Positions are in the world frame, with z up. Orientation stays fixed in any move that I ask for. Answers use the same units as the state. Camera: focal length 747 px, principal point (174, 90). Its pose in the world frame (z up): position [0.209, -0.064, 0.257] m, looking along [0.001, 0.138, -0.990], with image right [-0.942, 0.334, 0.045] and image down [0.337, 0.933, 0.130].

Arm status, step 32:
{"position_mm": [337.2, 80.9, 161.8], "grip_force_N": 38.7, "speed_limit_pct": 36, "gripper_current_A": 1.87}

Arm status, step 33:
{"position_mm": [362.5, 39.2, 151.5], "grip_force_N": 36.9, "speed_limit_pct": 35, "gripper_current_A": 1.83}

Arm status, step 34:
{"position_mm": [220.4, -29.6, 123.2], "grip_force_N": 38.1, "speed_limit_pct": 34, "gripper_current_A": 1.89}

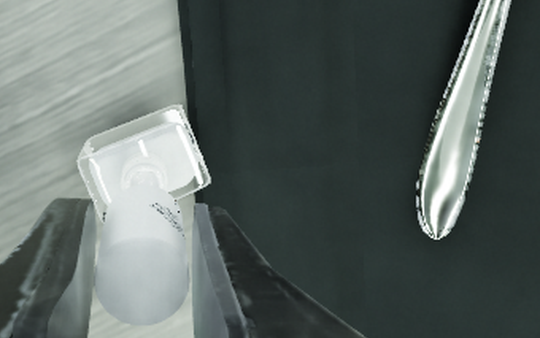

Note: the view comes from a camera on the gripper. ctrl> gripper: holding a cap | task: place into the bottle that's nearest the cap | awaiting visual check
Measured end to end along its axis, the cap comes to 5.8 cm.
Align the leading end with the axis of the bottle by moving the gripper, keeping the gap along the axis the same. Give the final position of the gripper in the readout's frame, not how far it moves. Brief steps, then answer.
Now at [220.4, -29.6, 123.2]
Move by [0.6, 1.9, 0.0]
x: 220.4 + 0.6 = 221.0
y: -29.6 + 1.9 = -27.7
z: 123.2 + 0.0 = 123.2
=> [221.0, -27.7, 123.2]
